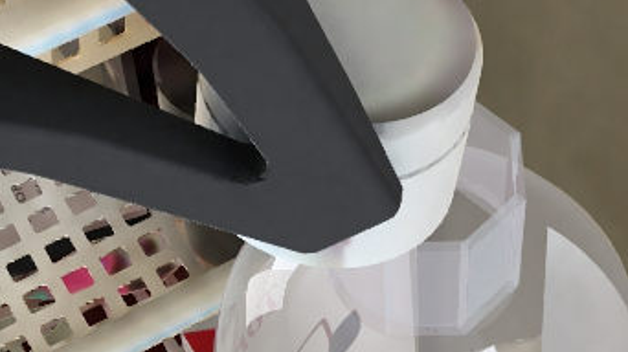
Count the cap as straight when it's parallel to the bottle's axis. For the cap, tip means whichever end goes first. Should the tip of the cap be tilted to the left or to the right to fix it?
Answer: The tip should be tilted to the right.

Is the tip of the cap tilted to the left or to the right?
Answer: The tip is tilted to the left.

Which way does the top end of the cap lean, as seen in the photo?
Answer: Right

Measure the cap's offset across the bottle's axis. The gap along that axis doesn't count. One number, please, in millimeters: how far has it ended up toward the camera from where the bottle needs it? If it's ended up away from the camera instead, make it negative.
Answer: +3.9 mm

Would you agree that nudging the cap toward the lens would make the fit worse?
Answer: Yes

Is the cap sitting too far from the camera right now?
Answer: No

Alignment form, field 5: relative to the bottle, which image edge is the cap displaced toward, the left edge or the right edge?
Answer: Left edge

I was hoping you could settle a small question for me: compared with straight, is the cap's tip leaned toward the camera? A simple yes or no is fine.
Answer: Yes

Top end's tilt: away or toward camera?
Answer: away
